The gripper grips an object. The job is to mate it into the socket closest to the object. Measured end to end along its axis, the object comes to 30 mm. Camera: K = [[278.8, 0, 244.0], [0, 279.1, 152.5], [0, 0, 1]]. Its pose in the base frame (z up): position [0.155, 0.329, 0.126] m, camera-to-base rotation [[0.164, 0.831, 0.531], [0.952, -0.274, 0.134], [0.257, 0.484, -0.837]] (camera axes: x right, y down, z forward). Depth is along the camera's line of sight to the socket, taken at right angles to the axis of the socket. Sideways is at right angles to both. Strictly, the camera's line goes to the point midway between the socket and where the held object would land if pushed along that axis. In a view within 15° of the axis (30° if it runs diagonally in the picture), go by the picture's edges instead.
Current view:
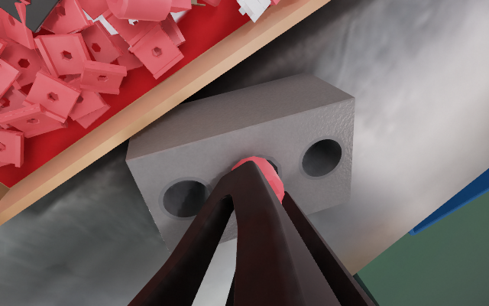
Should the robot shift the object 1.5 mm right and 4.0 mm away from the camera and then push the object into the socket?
Not yet. Tilt the object's rear end 5° away from the camera, pivoting on its leading end. Then make that move, and push it straight in.
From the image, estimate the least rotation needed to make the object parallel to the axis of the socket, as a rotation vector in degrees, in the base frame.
[-2, 4, 0]
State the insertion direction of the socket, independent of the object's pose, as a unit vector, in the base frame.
[0.00, 0.00, -1.00]
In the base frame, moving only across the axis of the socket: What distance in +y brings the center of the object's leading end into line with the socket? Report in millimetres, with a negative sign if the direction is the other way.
2.4
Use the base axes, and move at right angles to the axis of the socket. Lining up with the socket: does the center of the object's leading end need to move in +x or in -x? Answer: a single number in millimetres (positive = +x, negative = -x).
3.5
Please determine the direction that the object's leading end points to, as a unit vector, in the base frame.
[0.08, 0.03, -1.00]
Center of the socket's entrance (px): (256, 178)
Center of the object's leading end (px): (251, 175)
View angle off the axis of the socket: 39°
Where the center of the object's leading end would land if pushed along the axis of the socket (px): (249, 173)
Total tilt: 5°
